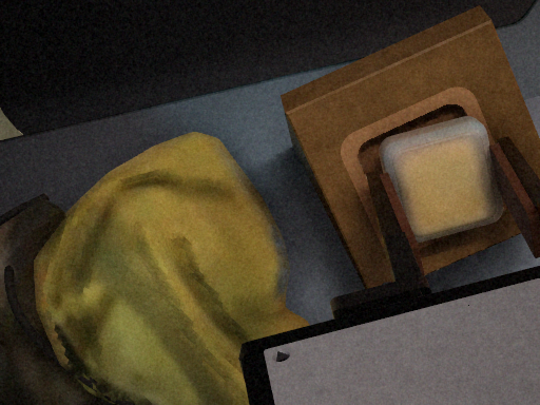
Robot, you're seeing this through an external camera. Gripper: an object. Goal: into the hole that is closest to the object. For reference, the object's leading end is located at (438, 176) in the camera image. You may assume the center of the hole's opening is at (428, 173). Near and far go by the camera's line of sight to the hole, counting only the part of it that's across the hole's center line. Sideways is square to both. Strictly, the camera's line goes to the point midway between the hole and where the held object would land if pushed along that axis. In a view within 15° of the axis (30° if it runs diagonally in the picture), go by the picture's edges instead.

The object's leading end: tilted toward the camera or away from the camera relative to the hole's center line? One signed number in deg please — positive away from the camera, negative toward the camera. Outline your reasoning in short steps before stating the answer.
If it were straight, the object would be seen about 23° from end-on
It's seen about 14° from end-on
Its back end leans 23 - 14 = 9° toward the camera, so its leading end points away from the camera
Answer: 9

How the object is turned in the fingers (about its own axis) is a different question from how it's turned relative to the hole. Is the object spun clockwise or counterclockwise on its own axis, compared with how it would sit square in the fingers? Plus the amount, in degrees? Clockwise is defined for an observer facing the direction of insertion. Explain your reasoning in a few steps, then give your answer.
Across its leading end, its midline runs from (387, 189) to (489, 163)
Square in the fingers, that would run from (387, 190) to (489, 163)
So it's rolled about 0°
Answer: 0°

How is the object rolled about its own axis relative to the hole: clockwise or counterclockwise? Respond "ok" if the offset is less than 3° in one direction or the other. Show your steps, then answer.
Across its leading end, its midline runs from (387, 189) to (489, 163)
Matched to the hole, that would run from (390, 198) to (486, 154)
So it's rolled about 11° clockwise
Answer: Clockwise
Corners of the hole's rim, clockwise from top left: (352, 146), (460, 98), (502, 198), (397, 245)
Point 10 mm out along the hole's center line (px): (433, 183)
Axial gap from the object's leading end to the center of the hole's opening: 3.8 mm
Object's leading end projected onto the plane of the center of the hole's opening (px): (436, 172)
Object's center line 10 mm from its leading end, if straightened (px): (444, 187)
